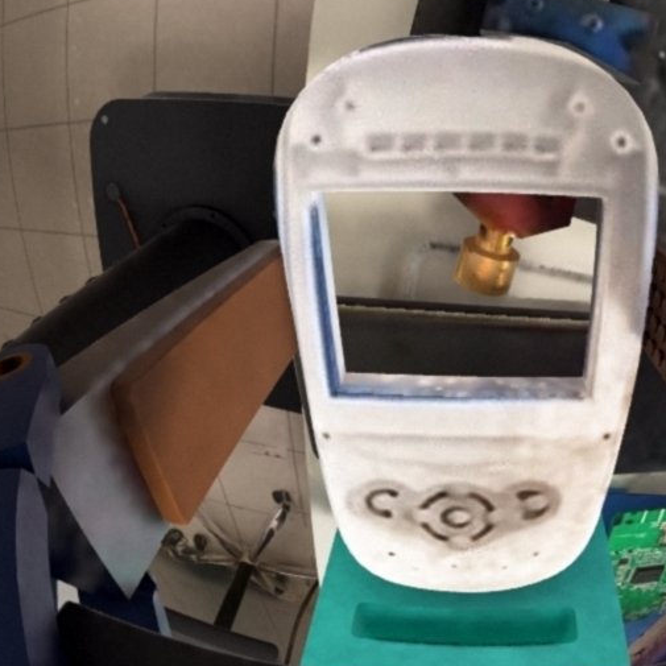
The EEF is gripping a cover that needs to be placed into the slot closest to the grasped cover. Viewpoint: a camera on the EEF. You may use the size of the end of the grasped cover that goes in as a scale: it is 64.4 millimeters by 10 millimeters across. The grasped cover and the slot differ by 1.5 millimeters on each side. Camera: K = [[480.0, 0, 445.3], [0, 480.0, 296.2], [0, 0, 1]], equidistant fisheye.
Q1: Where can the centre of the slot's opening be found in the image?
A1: x=464, y=627

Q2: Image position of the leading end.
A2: x=466, y=580

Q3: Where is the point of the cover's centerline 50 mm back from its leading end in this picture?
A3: x=469, y=444

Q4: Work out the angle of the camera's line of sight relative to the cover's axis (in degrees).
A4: 36°

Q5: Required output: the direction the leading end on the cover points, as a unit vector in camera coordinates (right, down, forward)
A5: [0.01, 0.94, 0.34]

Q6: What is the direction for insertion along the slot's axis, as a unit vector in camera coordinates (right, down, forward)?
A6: [0.03, 0.89, 0.45]

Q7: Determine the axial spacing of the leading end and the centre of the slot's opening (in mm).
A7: 17 mm

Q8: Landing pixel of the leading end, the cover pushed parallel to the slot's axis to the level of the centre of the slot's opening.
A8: x=466, y=606

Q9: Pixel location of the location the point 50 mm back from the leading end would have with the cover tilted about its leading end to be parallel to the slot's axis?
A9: x=466, y=462

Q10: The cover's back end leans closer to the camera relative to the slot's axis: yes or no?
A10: No

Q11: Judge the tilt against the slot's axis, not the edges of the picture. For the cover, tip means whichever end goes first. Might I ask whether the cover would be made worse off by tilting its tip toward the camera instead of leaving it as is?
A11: Yes

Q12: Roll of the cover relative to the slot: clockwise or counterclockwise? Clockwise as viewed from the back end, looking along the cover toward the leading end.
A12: Counterclockwise

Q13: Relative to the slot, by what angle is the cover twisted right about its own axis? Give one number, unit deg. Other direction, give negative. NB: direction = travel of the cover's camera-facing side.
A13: 2

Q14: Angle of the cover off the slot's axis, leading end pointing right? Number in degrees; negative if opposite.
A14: -1

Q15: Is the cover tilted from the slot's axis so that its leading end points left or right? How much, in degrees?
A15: Left, 1°

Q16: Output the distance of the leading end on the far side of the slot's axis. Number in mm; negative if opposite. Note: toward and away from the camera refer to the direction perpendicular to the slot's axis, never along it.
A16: 7

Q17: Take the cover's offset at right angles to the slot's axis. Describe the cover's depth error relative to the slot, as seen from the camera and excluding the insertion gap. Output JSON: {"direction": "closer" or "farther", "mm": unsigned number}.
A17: {"direction": "farther", "mm": 7}
